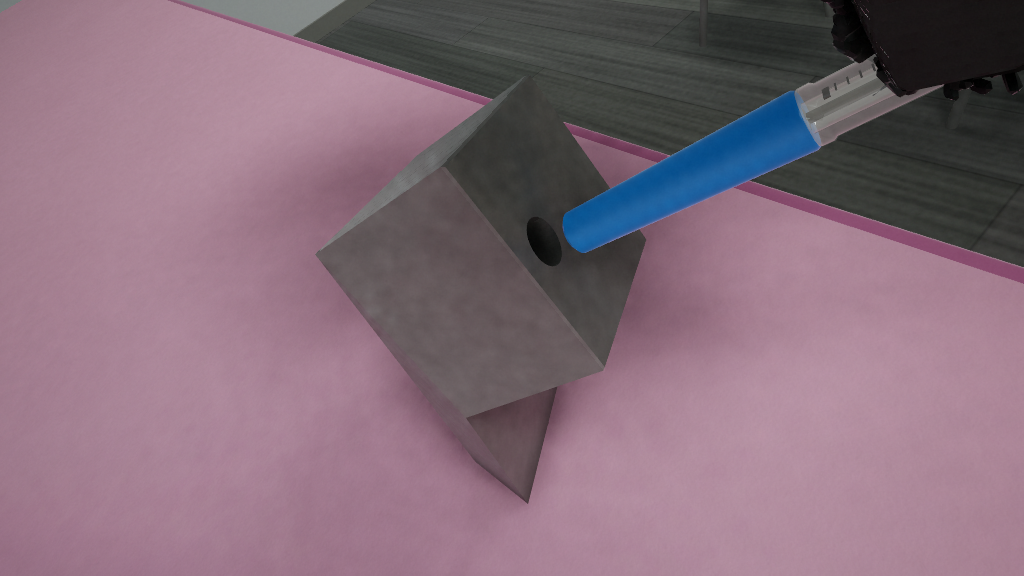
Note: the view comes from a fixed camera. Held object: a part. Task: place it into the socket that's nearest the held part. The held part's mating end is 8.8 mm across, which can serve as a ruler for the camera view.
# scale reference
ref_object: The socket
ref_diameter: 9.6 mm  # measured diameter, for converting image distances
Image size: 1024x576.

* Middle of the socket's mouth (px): (544, 241)
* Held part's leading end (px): (573, 234)
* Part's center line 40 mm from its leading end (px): (800, 122)
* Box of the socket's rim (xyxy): [526, 216, 561, 266]
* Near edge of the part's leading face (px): (563, 239)
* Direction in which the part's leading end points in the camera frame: [-0.74, 0.35, 0.57]
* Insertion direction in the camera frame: [-0.73, 0.35, 0.59]
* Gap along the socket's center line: 5.3 mm
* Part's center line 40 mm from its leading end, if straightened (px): (798, 118)
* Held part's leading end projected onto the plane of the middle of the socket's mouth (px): (550, 246)
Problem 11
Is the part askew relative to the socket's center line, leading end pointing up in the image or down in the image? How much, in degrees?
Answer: Up, 1°
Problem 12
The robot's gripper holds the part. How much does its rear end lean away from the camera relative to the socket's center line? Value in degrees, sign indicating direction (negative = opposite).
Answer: 1
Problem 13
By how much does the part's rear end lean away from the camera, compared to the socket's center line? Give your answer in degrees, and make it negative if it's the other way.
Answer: 1
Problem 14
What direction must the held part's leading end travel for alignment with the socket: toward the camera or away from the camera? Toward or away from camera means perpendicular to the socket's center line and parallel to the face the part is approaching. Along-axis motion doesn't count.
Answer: Toward
